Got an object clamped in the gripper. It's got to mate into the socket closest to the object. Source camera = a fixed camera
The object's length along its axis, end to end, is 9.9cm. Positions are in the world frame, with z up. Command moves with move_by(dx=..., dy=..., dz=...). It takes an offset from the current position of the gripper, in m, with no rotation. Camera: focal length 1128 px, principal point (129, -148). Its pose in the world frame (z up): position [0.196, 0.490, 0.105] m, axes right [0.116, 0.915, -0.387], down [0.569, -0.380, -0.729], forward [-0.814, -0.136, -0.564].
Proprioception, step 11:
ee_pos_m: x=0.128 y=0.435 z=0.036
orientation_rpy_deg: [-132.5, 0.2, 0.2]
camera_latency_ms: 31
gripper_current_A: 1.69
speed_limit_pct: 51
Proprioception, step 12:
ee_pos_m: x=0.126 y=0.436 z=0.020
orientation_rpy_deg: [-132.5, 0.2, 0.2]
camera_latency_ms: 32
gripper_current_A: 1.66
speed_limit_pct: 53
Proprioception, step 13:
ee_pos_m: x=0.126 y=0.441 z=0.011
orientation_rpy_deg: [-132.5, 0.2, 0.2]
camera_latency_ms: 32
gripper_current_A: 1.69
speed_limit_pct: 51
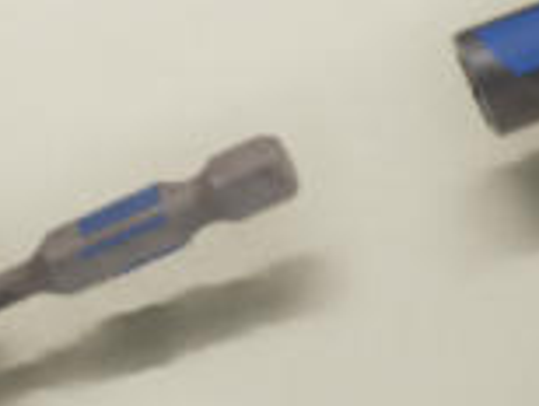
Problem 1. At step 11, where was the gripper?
x=0.128 y=0.435 z=0.036
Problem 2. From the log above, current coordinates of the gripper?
x=0.126 y=0.441 z=0.011
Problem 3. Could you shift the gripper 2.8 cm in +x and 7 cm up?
move_by(dx=0.028, dy=0.000, dz=0.070)
